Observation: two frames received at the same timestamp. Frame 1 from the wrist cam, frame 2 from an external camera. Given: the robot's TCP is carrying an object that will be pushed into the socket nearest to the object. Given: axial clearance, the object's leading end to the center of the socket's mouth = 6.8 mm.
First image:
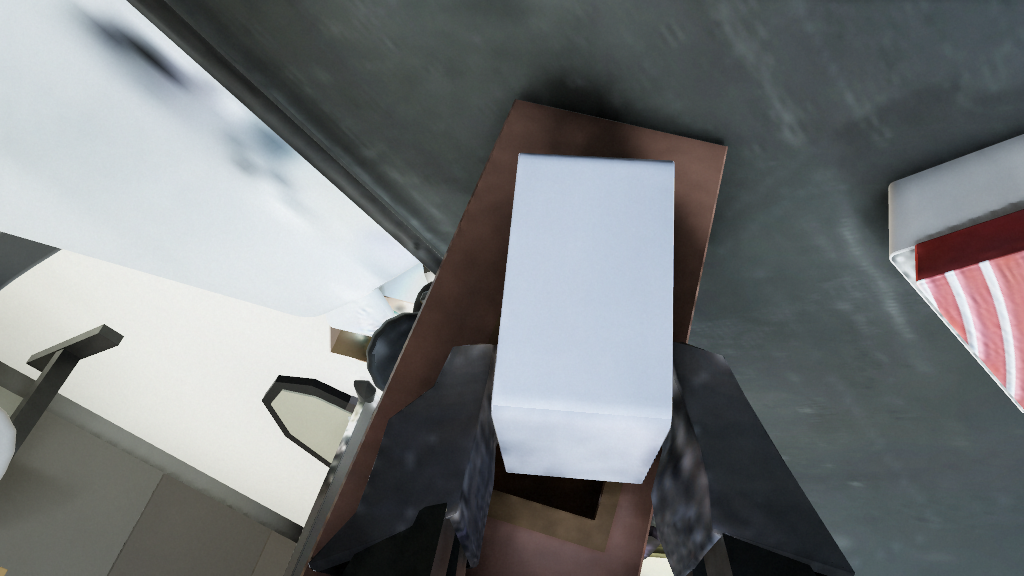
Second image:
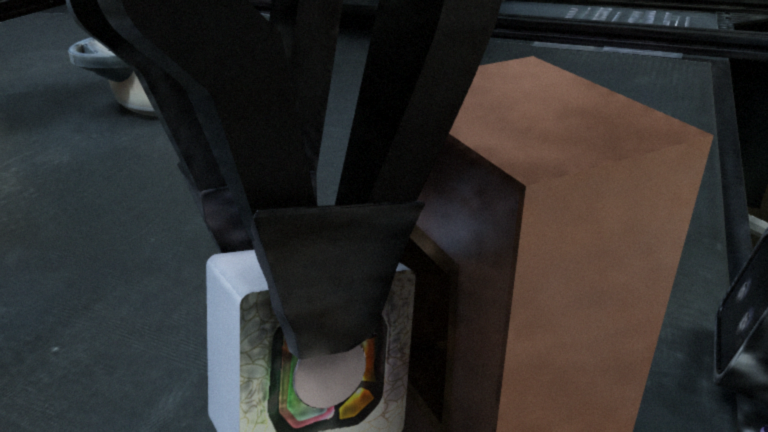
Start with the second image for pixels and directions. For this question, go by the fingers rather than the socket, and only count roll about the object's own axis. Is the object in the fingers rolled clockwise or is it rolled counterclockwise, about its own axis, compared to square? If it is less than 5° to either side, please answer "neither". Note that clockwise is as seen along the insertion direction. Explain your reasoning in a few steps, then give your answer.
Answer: Across its leading end, its midline runs from (379, 408) to (389, 252)
Square in the fingers, that would run from (381, 410) to (387, 250)
So it's rolled about 3° clockwise
Answer: neither
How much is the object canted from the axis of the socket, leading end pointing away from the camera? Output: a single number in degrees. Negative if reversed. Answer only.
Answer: 8
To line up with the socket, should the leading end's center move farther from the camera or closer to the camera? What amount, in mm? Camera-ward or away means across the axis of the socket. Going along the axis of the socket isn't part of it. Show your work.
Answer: The second image: leading end at (384, 332), socket at (417, 323)
The first image: leading end at (580, 368), socket at (557, 393)
Let g be the gap along the axis, d the offset away from the second image's camera, and s the offset downward in the second image
s ≈ -0.4 mm
In the second image it looks 7.7 mm out along the axis: 0.92 g + 0.39 d = 7.7
In the first image it looks 3.3 mm across the axis (right is positive): 0.8 d - 0.6 s = 3.3
Solving: g = 6.7 mm, d = 3.8 mm
Answer: closer, 3.8 mm
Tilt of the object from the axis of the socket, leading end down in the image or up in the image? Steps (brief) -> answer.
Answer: Leading end at (384, 332)
30 mm back along its center line: (256, 358)
If it were straight, that would be at (255, 376)
The difference has a component of 17.3 px up in the image
At about 4.93 px/mm, that's 17.3 / 4.93 = 3.5 mm
Its tail end leans asin(3.5 / 30) = 7° that way, so its leading end points down in the image
Answer: down
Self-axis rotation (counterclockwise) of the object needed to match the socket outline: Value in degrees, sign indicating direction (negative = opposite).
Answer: -11
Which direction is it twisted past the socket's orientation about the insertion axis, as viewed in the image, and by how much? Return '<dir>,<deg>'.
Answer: counterclockwise,11
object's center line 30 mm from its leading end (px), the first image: (586, 295)
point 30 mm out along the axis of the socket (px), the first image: (571, 299)
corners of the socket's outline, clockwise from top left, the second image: (392, 220), (451, 278), (442, 425), (391, 357)
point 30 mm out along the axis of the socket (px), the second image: (290, 367)
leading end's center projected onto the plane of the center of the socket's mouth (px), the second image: (410, 323)
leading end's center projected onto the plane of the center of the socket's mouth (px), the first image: (576, 386)
